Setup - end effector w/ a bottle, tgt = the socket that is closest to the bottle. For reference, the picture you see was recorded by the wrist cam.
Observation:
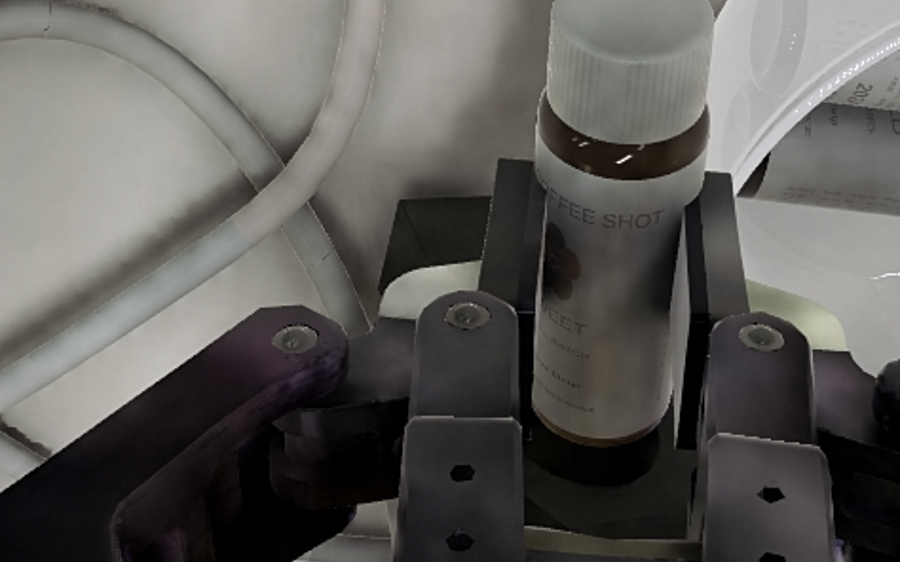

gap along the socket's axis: 12 mm
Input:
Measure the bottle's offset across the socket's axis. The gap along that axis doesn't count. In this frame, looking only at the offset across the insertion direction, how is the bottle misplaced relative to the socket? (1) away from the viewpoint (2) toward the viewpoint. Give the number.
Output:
2
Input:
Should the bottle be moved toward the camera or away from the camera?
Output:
away from the camera
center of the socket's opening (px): (583, 425)
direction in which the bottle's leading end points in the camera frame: [-0.04, 0.73, 0.69]
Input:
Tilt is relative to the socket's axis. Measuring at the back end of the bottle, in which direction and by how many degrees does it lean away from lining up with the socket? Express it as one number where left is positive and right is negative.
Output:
+9°
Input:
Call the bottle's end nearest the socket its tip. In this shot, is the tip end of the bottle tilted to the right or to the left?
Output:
It's tilted to the right.
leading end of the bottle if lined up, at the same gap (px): (600, 377)
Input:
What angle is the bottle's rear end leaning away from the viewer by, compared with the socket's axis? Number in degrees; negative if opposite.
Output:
-12
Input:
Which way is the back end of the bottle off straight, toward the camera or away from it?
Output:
Toward the camera, by 12°.
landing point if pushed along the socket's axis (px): (580, 443)
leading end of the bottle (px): (598, 394)
